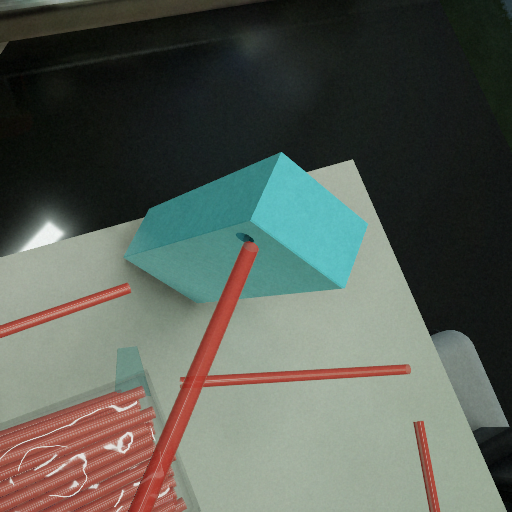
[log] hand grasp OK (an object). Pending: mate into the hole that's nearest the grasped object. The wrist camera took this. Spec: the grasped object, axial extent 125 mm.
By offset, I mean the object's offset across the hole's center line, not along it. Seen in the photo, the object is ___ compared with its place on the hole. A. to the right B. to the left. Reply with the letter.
A
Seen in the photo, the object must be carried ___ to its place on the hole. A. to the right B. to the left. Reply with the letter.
B
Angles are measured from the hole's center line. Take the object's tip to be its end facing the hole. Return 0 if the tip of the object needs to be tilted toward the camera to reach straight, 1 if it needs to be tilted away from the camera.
0
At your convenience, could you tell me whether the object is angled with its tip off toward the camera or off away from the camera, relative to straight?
Away
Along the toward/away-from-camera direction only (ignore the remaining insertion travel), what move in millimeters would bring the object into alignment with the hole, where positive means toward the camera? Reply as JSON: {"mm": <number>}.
{"mm": -9.4}
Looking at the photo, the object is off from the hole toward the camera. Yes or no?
Yes
